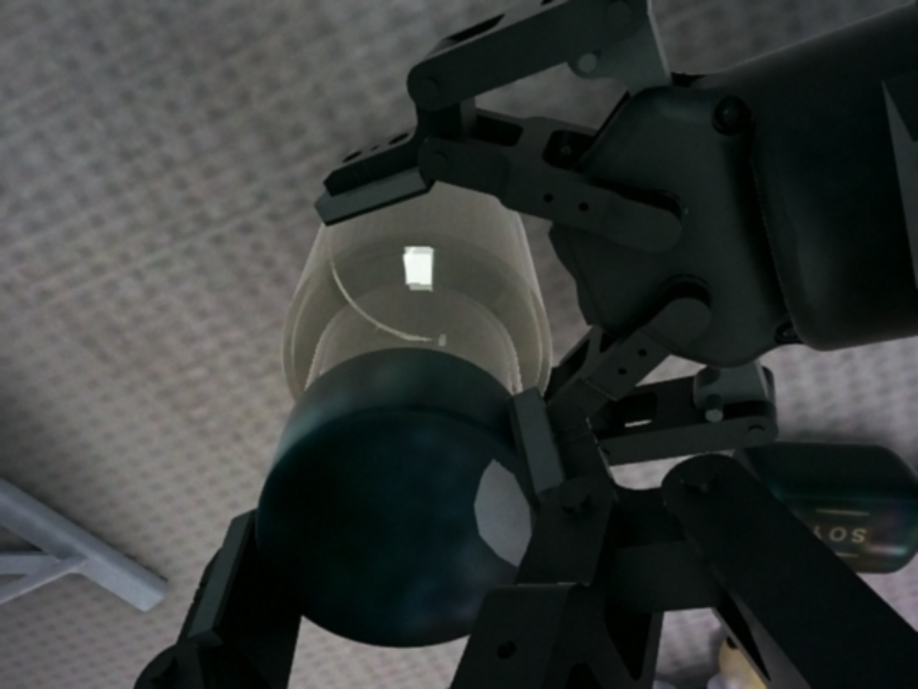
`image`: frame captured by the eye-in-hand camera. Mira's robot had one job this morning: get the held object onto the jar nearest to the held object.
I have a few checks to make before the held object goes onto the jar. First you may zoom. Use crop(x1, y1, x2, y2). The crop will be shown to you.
crop(200, 230, 580, 610)
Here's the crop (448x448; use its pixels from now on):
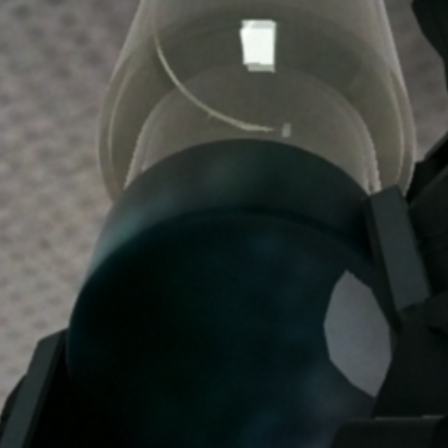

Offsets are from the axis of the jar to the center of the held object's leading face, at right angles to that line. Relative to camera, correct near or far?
Near

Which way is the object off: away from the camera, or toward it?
away

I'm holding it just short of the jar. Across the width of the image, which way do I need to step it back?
To the right.

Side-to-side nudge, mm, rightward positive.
1 mm

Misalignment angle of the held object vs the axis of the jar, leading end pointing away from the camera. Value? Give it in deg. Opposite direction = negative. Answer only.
7

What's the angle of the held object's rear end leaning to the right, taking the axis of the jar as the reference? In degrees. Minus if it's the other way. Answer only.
1
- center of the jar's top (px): [251, 242]
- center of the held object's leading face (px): [245, 274]
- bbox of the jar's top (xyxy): [115, 125, 386, 343]
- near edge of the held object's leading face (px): [253, 137]
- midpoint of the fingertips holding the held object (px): [239, 306]
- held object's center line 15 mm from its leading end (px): [243, 318]
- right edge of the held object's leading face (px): [393, 281]
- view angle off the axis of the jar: 37°
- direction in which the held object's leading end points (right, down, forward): [-0.04, -0.40, 0.92]
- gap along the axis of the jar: 0.006 m
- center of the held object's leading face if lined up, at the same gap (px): [250, 261]
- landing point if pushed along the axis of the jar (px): [246, 255]
